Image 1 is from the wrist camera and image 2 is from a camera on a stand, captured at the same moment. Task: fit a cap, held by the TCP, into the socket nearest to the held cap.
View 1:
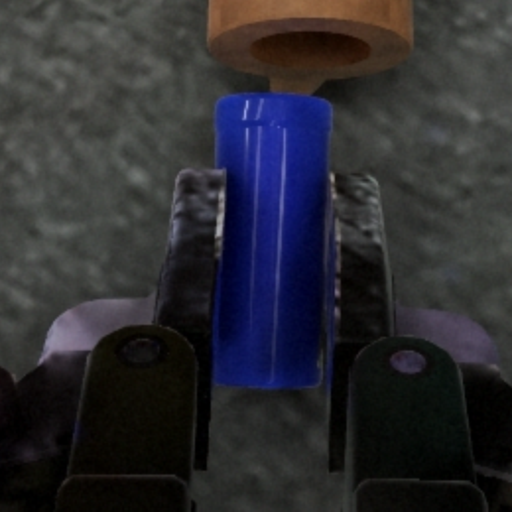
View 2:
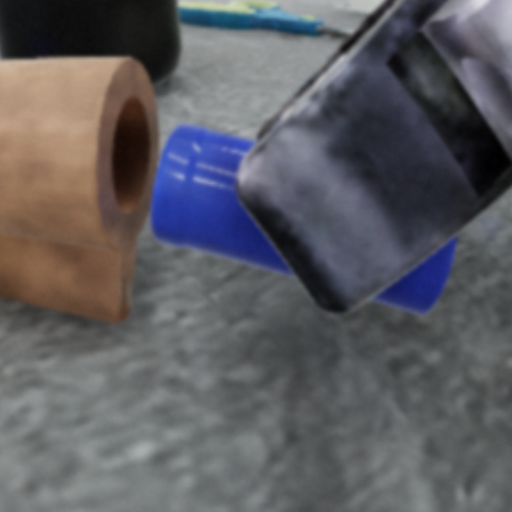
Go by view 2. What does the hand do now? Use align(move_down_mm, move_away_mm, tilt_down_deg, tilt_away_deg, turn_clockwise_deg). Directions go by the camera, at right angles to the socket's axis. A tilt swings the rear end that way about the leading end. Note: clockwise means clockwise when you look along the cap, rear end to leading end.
align(-3.5, 4.4, -7, -1, 0)
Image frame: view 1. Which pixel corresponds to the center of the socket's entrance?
(310, 50)
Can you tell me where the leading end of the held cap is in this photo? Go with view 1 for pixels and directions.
(274, 100)
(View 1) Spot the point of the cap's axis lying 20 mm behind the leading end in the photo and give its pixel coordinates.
(270, 238)
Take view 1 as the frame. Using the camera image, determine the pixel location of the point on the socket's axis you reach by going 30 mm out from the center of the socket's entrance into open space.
(309, 255)
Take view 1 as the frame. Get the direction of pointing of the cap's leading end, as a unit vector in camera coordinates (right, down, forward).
[0.02, -0.98, 0.20]
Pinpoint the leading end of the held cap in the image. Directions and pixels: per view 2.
(167, 181)
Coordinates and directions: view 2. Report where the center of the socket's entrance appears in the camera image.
(132, 154)
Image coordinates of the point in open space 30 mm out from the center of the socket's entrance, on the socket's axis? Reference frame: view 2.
(328, 175)
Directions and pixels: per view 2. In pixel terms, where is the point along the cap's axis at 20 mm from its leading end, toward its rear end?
(303, 216)
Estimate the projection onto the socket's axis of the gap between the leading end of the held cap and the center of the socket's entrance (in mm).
7.1
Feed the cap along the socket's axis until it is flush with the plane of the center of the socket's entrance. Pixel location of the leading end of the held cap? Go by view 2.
(121, 177)
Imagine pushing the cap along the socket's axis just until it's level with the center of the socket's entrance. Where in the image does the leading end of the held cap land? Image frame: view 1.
(274, 54)
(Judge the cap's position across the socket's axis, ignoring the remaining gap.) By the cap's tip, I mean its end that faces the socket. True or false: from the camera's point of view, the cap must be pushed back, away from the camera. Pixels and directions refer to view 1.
False
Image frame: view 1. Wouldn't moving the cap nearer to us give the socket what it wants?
Yes
